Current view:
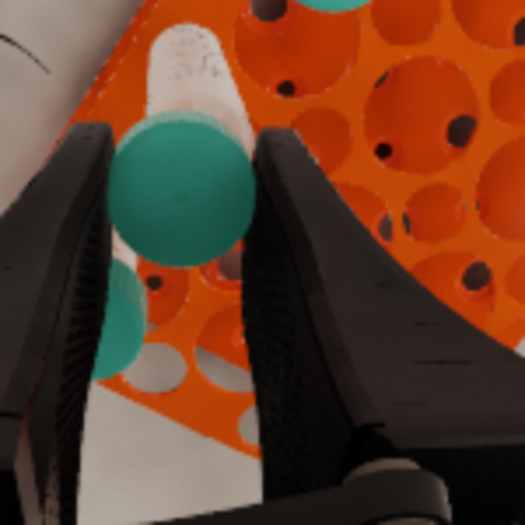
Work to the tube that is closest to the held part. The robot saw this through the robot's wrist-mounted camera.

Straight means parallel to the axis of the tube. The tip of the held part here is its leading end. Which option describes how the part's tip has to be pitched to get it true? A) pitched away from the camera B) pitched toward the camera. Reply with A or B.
B
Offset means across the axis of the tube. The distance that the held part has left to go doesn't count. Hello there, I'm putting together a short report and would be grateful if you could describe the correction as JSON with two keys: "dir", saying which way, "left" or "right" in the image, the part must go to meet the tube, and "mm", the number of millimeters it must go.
{"dir": "right", "mm": 3.4}
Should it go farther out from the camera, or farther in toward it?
Farther in toward the camera, 2.6 mm.
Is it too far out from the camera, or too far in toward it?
Too far out from the camera, 2.6 mm.
